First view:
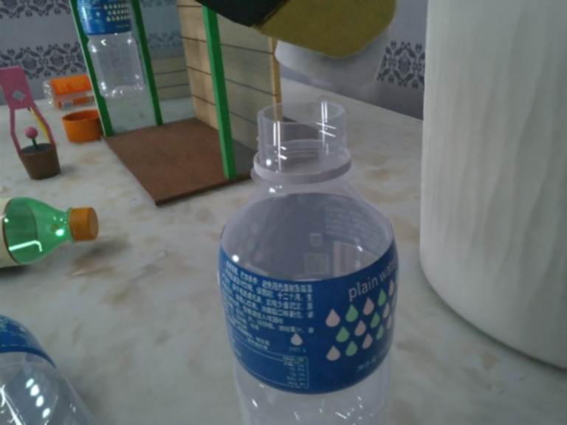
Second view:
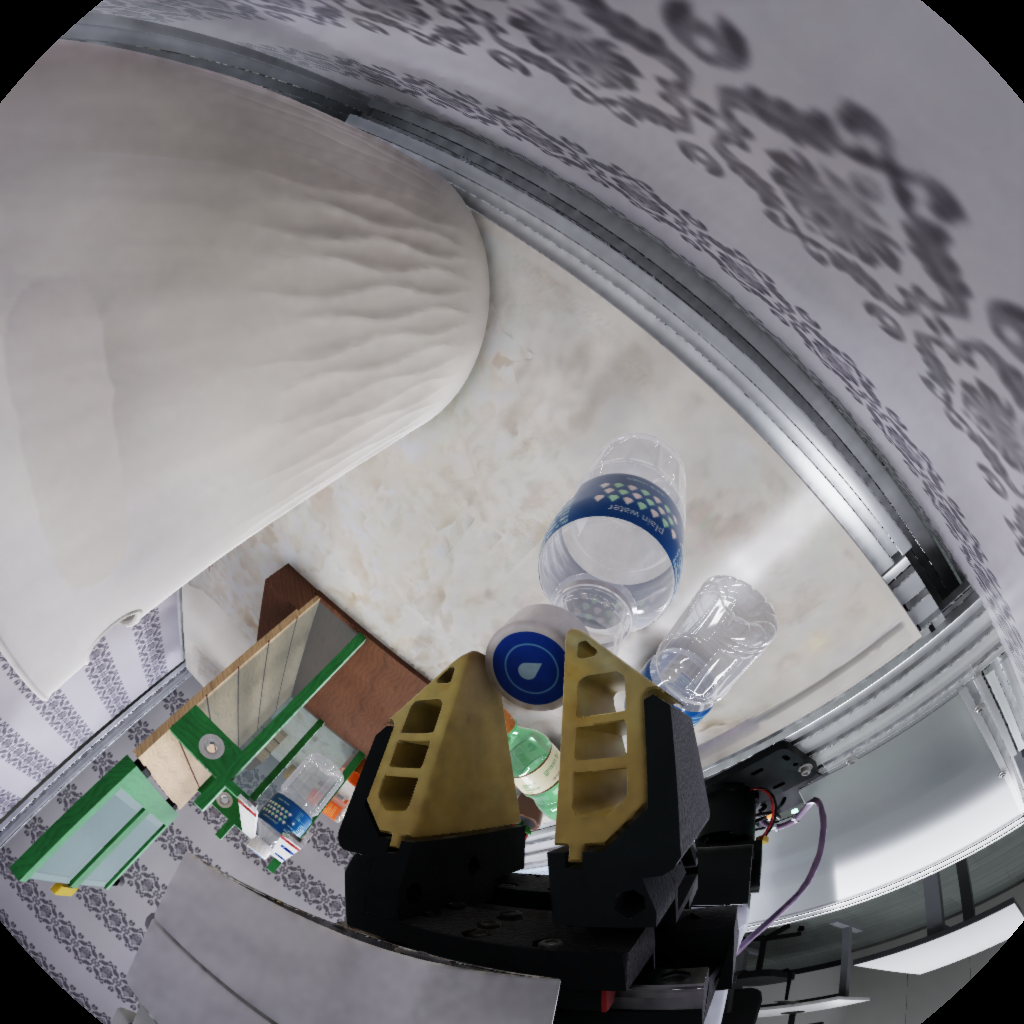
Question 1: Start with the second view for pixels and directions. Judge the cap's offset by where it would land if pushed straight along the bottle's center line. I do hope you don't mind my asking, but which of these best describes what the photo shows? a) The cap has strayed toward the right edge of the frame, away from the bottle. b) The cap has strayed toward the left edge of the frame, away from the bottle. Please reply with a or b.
b

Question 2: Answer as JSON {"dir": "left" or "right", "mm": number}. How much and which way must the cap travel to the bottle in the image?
{"dir": "right", "mm": 10.0}

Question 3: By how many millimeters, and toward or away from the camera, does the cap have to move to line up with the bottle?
2.4 mm away from the camera.

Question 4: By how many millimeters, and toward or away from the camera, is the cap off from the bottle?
2.4 mm toward the camera.

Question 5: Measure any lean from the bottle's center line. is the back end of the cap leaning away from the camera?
no

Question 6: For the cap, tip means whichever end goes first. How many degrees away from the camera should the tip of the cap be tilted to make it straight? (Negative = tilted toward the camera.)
-16.0°
